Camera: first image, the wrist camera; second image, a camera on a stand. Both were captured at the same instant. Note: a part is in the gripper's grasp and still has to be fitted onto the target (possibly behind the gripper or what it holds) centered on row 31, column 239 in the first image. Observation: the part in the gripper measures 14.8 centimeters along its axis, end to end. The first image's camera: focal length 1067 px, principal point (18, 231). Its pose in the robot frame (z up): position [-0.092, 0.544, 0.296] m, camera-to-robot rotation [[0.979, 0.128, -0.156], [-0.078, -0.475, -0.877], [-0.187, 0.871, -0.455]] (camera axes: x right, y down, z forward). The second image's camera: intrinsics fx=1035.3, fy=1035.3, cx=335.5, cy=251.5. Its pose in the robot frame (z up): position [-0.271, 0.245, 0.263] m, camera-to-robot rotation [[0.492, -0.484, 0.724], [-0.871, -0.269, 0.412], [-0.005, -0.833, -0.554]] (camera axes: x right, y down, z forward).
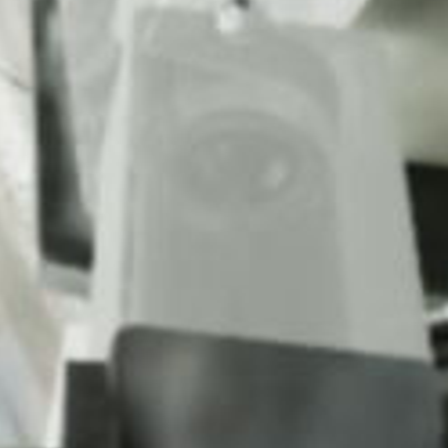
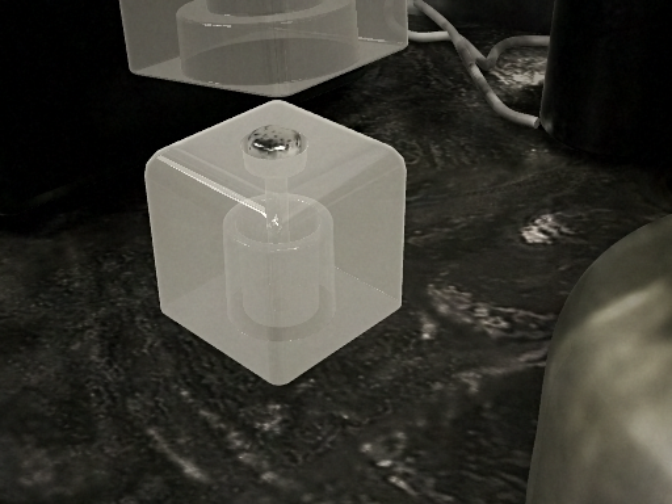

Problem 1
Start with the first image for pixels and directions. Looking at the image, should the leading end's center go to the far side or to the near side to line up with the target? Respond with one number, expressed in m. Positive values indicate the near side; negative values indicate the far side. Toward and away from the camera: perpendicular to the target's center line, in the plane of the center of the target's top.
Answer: 0.000
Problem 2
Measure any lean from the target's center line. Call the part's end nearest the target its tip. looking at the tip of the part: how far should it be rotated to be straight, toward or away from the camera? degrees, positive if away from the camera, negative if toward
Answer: -7°
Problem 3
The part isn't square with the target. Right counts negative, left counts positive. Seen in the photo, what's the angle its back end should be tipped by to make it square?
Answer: 6°
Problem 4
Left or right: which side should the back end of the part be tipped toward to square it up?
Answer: Left
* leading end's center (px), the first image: (231, 102)
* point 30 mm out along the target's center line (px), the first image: (225, 152)
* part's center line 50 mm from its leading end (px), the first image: (237, 317)
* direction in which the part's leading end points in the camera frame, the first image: [0.09, -0.81, 0.58]
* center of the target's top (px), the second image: (274, 132)
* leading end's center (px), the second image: (270, 60)
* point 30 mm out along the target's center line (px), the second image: (269, 10)
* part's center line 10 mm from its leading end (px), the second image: (266, 16)
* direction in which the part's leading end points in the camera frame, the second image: [0.06, 0.91, 0.42]
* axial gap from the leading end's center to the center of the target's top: 0.018 m
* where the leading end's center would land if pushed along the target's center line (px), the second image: (273, 131)
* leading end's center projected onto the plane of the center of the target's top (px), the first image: (239, 30)
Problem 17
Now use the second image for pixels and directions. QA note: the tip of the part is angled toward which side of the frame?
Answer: Right
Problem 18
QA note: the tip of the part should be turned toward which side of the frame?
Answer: Left
